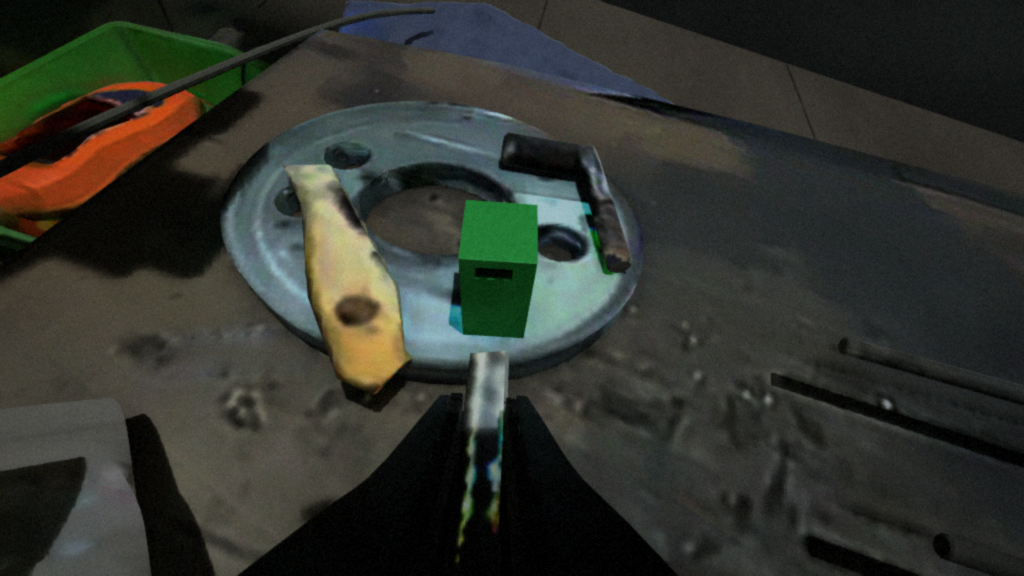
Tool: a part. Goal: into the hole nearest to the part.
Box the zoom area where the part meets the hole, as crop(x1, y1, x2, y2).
crop(210, 160, 620, 570)
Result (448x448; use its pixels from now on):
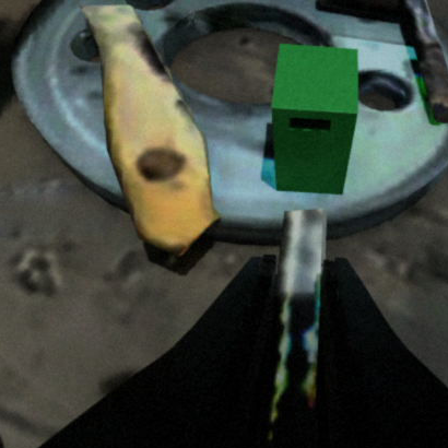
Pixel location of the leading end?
(305, 212)
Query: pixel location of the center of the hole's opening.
(309, 125)
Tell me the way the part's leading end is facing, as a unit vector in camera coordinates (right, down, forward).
[0.04, -0.87, 0.49]
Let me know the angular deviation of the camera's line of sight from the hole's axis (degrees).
53
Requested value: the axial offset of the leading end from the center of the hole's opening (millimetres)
30
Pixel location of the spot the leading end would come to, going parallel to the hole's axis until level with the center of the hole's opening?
(312, 111)
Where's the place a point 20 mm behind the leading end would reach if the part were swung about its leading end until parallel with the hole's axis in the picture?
(299, 298)
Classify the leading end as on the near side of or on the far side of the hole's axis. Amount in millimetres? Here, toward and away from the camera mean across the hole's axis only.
6 mm to the near side
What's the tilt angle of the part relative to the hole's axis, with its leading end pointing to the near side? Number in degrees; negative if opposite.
6
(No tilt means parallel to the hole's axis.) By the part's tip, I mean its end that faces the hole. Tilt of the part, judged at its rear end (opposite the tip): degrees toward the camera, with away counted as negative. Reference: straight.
-6°
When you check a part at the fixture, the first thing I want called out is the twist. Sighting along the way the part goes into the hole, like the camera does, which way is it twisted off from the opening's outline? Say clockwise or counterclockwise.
counterclockwise
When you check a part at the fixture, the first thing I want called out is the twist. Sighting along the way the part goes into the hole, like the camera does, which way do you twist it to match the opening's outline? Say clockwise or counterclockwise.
clockwise
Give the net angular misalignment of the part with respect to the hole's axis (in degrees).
6
